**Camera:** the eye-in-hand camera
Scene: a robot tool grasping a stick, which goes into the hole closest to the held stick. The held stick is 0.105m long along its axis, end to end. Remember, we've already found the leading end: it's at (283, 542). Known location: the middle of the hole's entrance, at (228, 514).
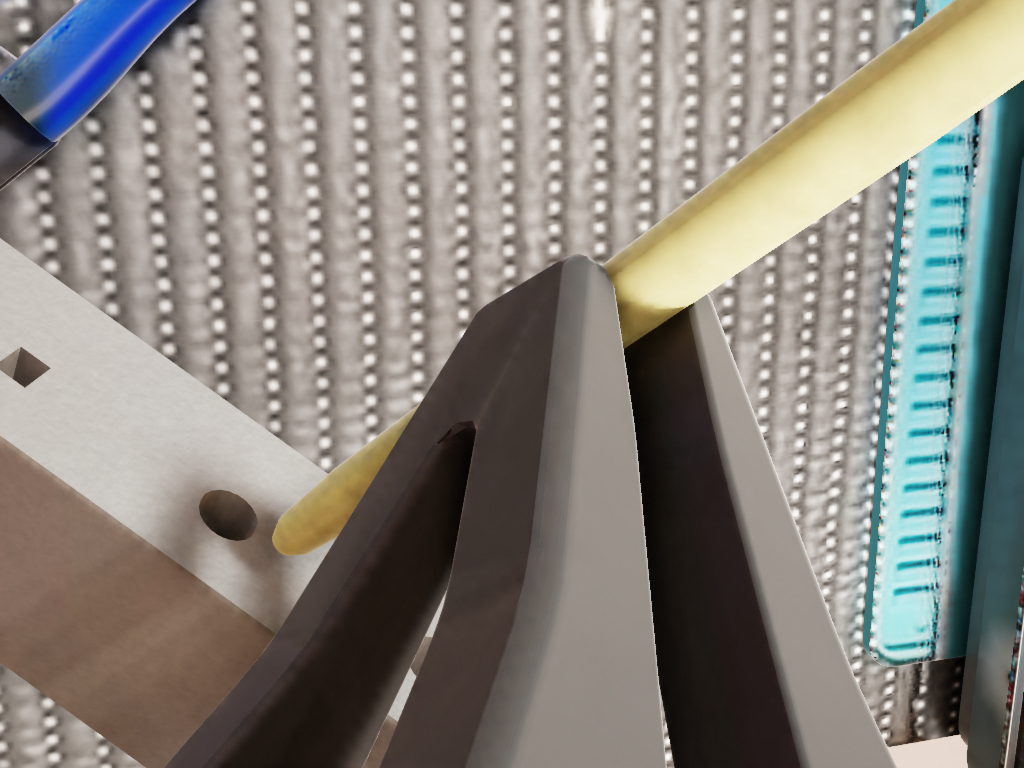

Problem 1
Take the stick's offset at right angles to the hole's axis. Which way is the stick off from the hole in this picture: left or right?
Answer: right

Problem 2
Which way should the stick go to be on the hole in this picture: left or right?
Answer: left

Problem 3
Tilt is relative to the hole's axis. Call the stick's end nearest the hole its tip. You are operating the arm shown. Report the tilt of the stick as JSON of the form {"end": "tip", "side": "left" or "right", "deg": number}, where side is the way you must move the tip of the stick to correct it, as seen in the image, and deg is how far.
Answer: {"end": "tip", "side": "right", "deg": 13}

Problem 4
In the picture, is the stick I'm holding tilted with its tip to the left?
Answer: Yes

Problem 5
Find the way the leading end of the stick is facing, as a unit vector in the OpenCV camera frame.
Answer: [-0.59, 0.42, 0.69]

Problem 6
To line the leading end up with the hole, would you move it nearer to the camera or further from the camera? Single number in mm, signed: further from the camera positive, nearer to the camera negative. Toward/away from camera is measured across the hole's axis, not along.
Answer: +4.6

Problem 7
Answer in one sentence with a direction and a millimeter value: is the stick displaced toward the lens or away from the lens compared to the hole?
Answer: It is displaced 4.6 mm toward the lens.

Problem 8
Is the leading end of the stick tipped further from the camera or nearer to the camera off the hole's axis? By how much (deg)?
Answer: 7° further

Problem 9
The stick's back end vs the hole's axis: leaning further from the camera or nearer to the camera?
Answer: nearer

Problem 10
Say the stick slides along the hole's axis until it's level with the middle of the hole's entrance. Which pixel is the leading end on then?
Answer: (267, 571)

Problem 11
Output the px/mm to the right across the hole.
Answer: 8.6
